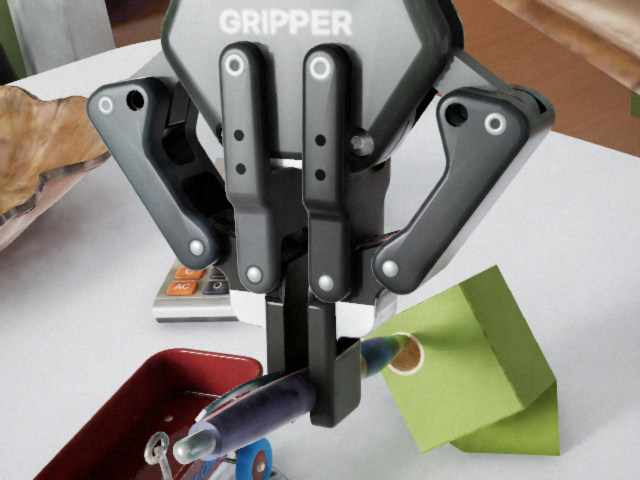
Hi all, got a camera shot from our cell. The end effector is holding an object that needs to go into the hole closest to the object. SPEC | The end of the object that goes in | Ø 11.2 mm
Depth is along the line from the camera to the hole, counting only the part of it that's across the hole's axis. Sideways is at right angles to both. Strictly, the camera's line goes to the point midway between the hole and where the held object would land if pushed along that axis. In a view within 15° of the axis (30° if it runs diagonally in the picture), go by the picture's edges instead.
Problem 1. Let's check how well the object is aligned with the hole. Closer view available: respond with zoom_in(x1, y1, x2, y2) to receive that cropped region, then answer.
zoom_in(340, 260, 480, 400)
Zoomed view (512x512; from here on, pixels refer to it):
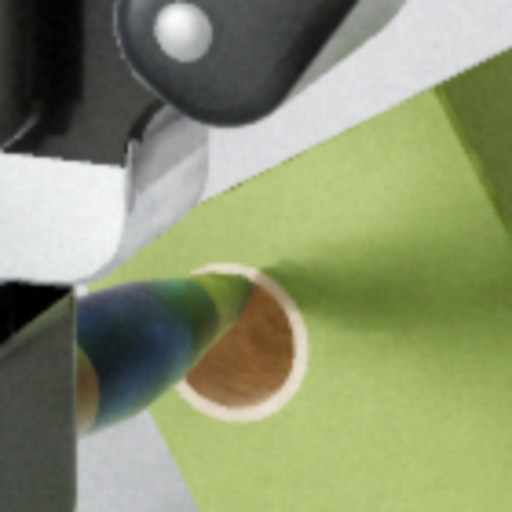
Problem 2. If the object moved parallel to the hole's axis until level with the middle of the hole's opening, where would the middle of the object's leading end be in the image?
(250, 282)
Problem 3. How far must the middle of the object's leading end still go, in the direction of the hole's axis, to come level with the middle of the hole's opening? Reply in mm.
2.1 mm
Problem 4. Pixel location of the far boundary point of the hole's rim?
(179, 372)
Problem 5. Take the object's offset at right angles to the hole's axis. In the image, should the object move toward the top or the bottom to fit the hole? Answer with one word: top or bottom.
bottom
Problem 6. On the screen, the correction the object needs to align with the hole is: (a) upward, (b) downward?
(b) downward
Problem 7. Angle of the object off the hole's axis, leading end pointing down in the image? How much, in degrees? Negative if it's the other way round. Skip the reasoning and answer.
+1
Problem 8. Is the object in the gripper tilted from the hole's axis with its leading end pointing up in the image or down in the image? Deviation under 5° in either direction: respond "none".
none
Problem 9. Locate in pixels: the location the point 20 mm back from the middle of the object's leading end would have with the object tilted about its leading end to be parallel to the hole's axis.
(158, 333)
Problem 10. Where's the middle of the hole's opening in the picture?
(232, 342)
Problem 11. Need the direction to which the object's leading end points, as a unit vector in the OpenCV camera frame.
[0.44, -0.12, 0.89]
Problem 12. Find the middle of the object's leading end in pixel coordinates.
(241, 287)
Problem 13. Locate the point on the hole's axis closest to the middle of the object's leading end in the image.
(223, 347)
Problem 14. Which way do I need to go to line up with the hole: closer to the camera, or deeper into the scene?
Deeper into the scene.
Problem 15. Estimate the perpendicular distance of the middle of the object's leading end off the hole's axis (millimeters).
6.3
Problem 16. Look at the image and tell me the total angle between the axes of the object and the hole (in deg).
1
